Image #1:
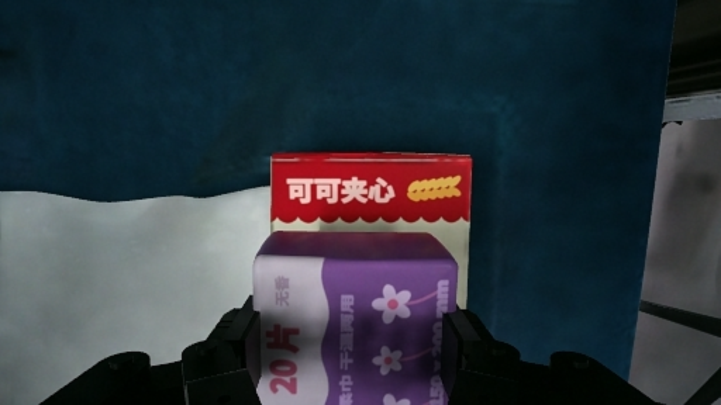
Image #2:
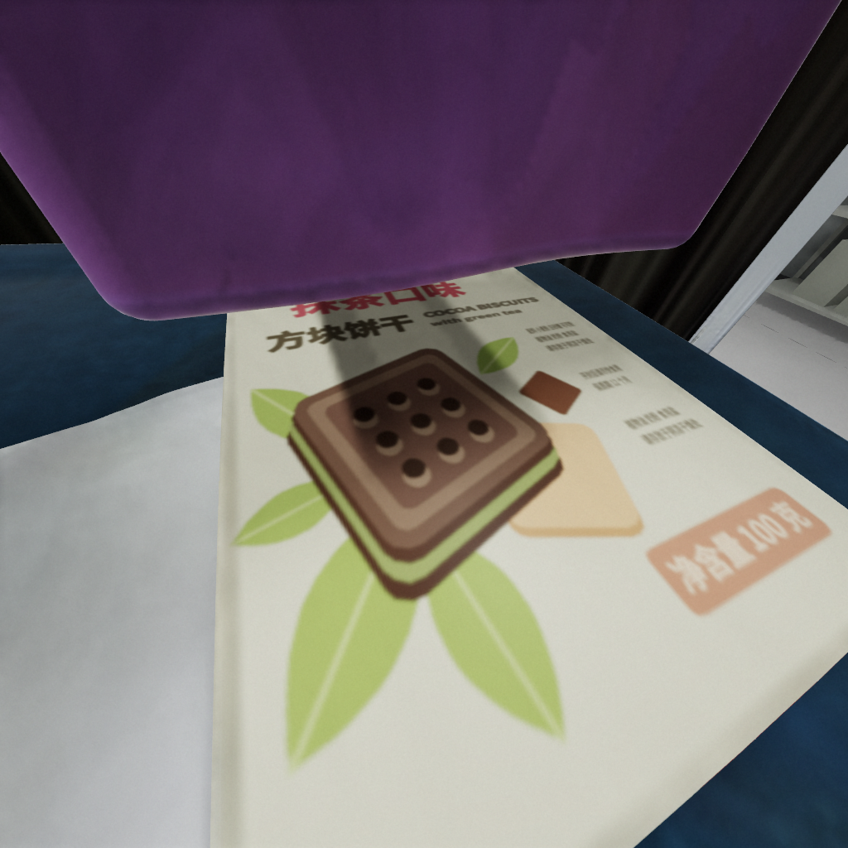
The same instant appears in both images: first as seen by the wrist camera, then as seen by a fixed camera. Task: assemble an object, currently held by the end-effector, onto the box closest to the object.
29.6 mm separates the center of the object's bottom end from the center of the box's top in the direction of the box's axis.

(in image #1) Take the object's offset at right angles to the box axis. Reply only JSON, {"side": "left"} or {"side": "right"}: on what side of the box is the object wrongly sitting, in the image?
{"side": "left"}

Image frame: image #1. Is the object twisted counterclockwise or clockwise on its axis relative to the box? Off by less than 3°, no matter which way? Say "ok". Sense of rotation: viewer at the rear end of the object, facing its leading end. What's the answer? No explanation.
ok

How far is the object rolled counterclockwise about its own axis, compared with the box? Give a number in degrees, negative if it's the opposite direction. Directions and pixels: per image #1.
0

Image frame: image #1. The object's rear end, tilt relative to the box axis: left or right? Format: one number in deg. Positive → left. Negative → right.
+1

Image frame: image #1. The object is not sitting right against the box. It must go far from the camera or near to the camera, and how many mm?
Far from the camera, by 8.5 mm.

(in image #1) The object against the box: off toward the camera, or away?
toward the camera

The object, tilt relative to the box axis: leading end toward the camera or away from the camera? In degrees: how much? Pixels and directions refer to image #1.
1° away

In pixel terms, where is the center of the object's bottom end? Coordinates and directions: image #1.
[349, 316]

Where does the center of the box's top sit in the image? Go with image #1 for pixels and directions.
[370, 304]

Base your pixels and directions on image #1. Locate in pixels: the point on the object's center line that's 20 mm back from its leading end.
[348, 338]

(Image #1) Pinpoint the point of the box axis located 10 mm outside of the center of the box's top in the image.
[372, 313]

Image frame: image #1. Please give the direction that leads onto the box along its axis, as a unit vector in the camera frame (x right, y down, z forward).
[-0.05, -0.15, 0.99]

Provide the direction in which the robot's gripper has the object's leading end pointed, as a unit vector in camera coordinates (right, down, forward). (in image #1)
[-0.02, -0.14, 0.99]

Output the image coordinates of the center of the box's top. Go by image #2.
[445, 350]

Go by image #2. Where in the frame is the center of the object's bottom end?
[391, 200]

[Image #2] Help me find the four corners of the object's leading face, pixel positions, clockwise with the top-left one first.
[196, 165], [467, 163], [709, 258], [112, 339]

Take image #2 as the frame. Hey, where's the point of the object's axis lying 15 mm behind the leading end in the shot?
[388, 78]

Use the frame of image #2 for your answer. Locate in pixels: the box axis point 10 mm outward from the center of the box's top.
[450, 312]

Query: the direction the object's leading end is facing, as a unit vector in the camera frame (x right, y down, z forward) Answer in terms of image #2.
[-0.05, 0.68, 0.73]

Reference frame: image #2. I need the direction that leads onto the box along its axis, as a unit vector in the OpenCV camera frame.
[-0.07, 0.68, 0.73]

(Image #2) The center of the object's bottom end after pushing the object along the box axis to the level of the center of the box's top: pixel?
[392, 341]

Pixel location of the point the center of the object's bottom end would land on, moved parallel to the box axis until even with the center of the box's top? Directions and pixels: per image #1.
[347, 291]

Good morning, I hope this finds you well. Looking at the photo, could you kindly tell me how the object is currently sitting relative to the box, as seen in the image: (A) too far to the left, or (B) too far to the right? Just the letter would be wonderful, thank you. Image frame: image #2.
A

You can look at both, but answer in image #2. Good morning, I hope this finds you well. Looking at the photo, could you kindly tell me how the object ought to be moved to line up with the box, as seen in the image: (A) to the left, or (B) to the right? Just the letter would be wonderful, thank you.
B
